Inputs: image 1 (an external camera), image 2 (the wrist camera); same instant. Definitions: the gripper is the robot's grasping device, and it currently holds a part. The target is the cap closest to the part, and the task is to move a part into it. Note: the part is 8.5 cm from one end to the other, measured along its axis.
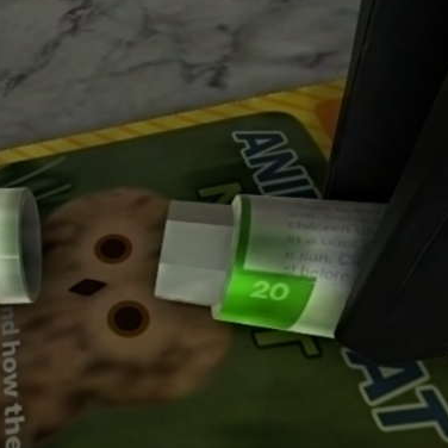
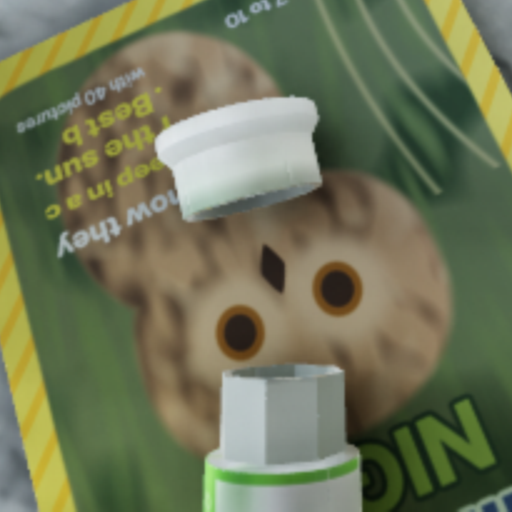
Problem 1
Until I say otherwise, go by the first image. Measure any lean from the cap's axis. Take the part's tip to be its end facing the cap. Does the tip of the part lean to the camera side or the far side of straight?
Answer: It leans to the far side, by 10°.
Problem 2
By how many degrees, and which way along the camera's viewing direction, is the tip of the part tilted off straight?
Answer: 10° away from the camera
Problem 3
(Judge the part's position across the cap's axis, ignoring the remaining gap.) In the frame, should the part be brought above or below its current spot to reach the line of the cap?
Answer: Above
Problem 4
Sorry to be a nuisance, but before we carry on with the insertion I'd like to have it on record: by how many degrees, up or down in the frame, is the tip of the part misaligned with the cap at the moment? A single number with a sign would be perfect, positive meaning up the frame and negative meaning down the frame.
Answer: +9°
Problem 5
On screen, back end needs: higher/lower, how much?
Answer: Higher, 9°
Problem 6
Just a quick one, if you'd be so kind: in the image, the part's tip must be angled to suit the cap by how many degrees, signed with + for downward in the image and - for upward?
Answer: +9°
